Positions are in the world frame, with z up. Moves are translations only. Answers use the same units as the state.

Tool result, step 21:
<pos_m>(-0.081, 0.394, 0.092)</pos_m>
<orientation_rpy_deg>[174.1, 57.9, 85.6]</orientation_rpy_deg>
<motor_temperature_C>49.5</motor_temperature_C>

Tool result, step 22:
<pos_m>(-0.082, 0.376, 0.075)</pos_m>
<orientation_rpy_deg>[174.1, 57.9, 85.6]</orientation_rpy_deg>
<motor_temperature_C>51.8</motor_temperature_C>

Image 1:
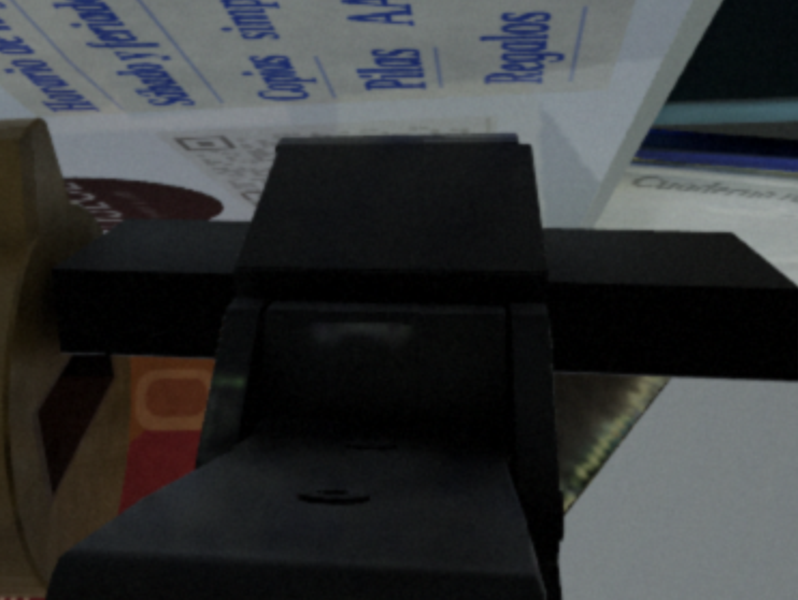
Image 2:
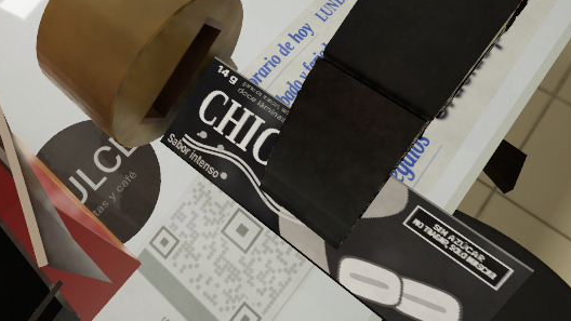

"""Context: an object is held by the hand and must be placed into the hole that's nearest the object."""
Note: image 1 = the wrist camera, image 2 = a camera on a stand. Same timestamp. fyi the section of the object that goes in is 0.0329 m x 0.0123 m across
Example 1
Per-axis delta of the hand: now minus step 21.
(-0.001, -0.018, -0.017)

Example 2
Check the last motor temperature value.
51.8 C

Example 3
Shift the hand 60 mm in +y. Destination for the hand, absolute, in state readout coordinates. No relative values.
(-0.082, 0.436, 0.075)
